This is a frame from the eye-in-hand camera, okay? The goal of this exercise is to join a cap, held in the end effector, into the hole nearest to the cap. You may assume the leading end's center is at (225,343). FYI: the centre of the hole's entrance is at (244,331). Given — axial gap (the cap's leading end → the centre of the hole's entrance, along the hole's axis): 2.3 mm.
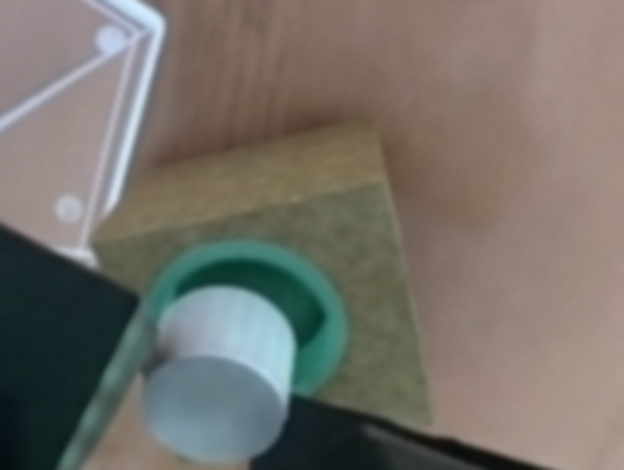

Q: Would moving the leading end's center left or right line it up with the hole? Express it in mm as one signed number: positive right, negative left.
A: 2.6
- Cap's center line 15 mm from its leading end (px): (213,400)
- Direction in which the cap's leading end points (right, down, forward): [0.12, -0.31, 0.94]
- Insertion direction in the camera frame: [0.14, -0.28, 0.95]
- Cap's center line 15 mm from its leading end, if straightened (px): (211,397)
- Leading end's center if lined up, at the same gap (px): (242,338)
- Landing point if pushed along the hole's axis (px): (227,336)
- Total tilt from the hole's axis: 2°
